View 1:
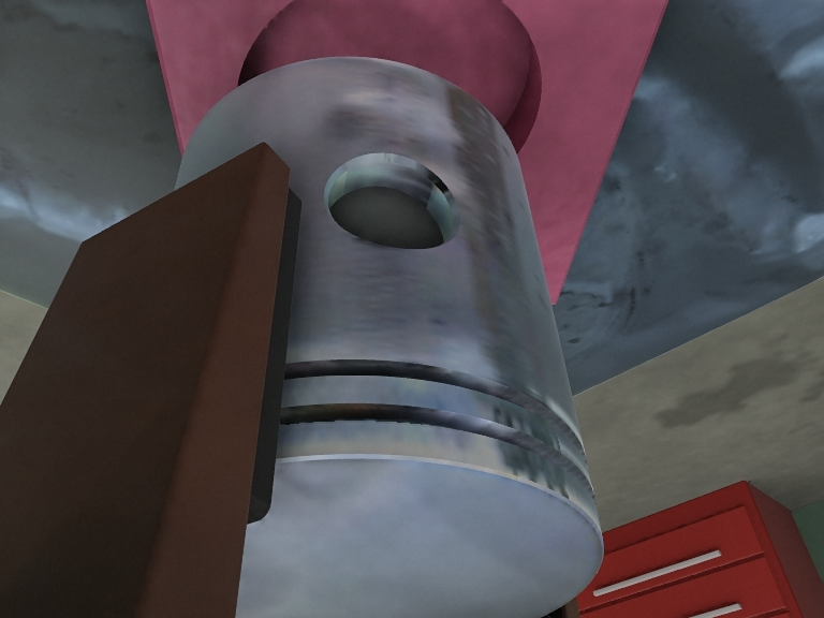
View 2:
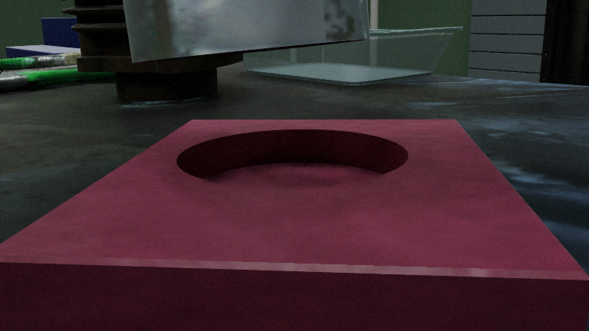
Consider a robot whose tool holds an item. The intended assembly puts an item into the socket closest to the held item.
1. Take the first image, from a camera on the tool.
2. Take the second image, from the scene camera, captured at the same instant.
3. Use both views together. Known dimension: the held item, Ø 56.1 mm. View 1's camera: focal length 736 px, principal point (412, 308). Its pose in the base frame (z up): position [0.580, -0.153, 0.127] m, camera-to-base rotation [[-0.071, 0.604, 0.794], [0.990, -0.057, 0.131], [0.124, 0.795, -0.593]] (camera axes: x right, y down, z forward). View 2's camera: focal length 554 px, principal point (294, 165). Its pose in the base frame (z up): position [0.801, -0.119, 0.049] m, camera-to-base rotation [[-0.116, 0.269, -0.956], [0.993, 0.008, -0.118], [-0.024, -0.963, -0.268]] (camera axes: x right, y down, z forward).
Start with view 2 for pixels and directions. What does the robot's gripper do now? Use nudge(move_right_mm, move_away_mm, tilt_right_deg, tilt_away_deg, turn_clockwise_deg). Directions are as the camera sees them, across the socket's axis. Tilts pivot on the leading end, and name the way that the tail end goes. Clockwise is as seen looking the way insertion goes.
nudge(8.9, -1.6, 4, -4, 0)
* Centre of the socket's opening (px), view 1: (391, 114)
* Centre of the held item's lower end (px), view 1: (354, 210)
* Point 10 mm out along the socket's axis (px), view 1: (397, 149)
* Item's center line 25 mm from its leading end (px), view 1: (353, 327)
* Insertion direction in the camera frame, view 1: [-0.12, -0.80, 0.59]
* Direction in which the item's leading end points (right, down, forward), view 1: [-0.05, -0.76, 0.65]
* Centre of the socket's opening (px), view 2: (292, 152)
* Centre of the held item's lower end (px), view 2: (252, 51)
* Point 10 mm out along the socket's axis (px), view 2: (291, 113)
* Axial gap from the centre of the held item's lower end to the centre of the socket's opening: 25.1 mm
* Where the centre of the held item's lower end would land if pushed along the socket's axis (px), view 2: (257, 152)
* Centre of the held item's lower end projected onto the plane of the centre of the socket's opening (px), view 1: (343, 114)

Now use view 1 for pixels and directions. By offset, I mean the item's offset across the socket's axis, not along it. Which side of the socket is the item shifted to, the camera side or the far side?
The camera side, 1.4 mm.

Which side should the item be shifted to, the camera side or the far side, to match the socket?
The far side, 1.4 mm.

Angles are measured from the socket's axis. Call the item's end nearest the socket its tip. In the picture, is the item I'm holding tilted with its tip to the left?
No

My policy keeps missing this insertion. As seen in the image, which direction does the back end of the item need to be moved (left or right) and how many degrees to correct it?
Right, 4 degrees
